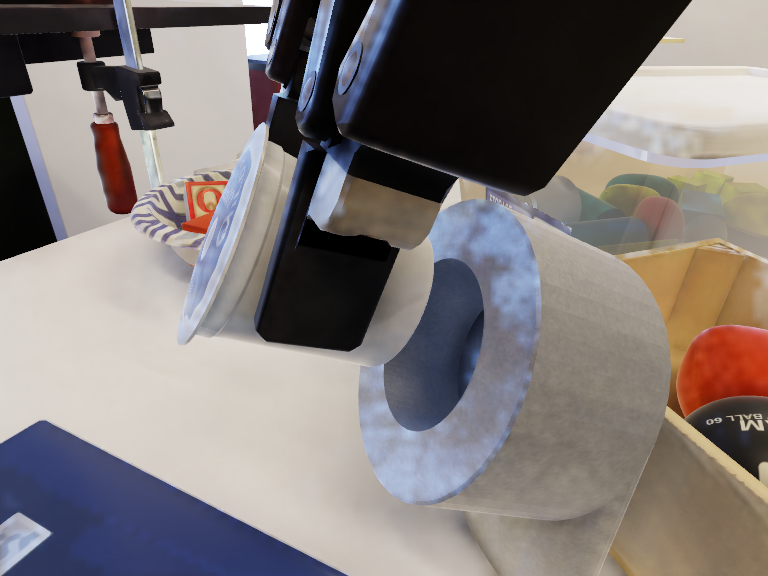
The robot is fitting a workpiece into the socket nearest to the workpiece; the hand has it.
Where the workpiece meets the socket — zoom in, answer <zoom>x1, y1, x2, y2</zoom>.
<zoom>150, 136, 590, 576</zoom>
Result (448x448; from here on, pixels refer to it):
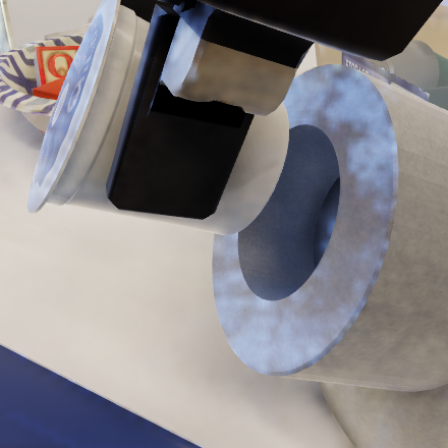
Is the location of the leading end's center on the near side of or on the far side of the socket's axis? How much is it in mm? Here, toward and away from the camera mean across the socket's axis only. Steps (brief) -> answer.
Leading end at x=246, y=164, socket at x=282, y=209
Gap along the axis ≈ 14.1 mm
Pushed straight in, it lands at x=292, y=178
Its miss has a component of 1.0 px to the near side
Scale that way ≈ 1.97 px/mm
Offset = 1.0 / 1.97 = 0.5 mm
=> Near side, 0.5 mm
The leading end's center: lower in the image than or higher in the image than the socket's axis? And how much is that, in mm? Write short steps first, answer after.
Leading end at x=246, y=164, socket at x=282, y=209
Gap along the axis ≈ 14.1 mm
Pushed straight in, it lands at x=292, y=178
Its miss has a component of 32.4 px toward the top of the picture
Scale that way ≈ 3.79 px/mm
Offset = 32.4 / 3.79 = 8.5 mm
=> Higher, 8.5 mm
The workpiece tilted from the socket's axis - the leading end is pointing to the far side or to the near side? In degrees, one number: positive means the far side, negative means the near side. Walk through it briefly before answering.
Leading end at x=246, y=164
30 mm back along its center line: x=136, y=122
If it were straight, that would be at x=133, y=128
The difference has a component of 0.8 px to the near side
At about 1.01 px/mm, that's 0.8 / 1.01 = 0.8 mm
Its back end leans asin(0.8 / 30) = 2° that way, so its leading end points to the far side
=> 2
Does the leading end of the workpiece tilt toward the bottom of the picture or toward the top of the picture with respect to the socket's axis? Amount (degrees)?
Down, 3°
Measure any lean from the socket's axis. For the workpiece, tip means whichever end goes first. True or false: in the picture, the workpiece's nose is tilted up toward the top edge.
False
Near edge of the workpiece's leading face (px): x=284, y=173
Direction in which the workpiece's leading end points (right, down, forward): [0.84, 0.32, 0.44]
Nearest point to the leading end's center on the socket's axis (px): x=235, y=196
